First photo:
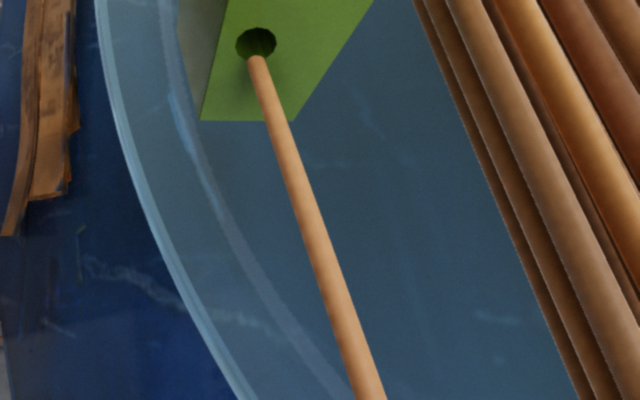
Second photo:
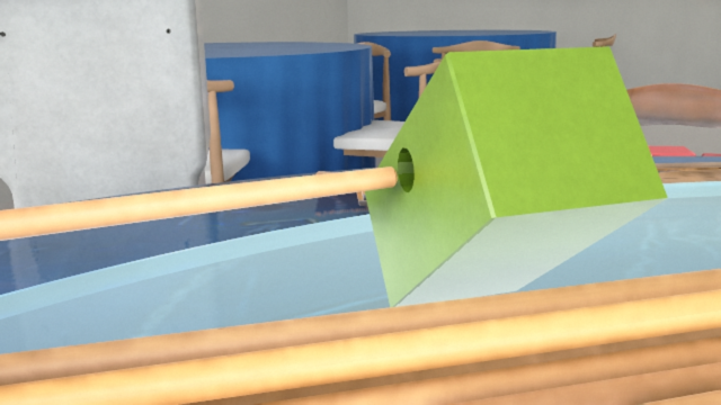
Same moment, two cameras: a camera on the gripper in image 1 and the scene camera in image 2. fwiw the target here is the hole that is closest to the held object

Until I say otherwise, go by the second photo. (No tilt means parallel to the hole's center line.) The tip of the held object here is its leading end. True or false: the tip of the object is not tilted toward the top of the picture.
False
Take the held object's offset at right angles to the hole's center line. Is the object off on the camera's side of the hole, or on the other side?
the other side
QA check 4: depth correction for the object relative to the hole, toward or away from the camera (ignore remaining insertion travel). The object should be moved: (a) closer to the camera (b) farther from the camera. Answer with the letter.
a
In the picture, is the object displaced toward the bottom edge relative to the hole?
Yes
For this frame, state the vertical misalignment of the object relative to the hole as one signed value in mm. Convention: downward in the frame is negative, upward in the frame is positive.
-1.3 mm
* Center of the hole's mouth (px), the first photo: (256, 45)
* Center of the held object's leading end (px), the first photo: (254, 60)
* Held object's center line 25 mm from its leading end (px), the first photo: (282, 139)
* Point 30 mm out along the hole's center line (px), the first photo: (288, 142)
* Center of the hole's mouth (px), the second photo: (405, 170)
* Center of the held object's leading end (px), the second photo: (394, 176)
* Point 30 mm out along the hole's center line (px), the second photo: (286, 180)
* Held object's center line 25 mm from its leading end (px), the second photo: (297, 188)
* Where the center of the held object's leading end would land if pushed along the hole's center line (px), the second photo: (401, 175)
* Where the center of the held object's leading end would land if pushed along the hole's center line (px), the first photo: (253, 54)
